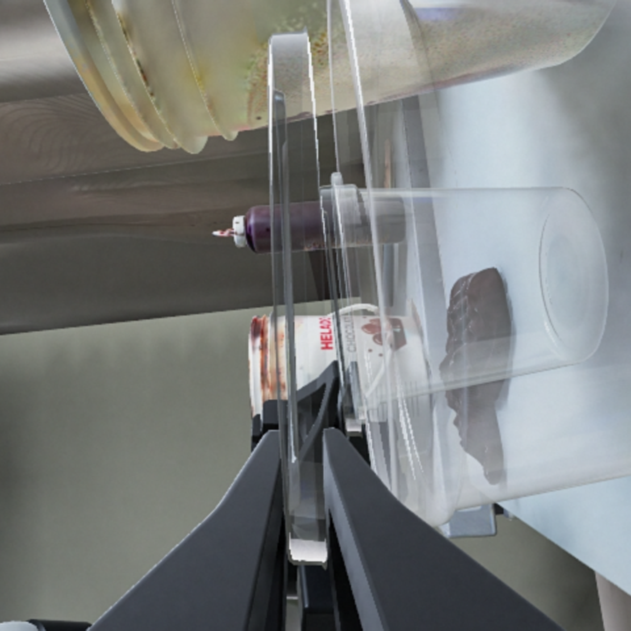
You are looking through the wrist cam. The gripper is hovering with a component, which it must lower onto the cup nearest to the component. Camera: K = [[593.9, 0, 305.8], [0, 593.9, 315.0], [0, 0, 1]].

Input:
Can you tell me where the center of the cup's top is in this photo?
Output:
(355, 269)
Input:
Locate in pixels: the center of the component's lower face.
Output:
(311, 300)
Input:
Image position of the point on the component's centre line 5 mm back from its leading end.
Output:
(292, 301)
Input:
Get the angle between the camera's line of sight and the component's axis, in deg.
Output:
88 degrees
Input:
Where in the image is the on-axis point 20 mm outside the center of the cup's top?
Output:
(264, 279)
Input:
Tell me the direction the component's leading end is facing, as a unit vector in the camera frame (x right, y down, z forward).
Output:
[1.00, -0.04, 0.02]
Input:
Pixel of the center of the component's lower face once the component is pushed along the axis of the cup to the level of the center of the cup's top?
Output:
(354, 296)
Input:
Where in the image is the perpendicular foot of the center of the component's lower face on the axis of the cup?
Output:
(305, 274)
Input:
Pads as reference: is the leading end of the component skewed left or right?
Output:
Right
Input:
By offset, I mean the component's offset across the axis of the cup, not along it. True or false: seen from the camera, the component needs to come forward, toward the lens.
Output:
True
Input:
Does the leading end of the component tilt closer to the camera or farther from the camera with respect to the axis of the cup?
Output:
Farther
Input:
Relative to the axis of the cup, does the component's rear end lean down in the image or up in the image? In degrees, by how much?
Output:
Up, 4 degrees
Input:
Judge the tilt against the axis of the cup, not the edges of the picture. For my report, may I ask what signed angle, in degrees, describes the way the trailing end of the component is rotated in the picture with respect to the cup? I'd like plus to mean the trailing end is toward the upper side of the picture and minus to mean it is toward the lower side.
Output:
+4°
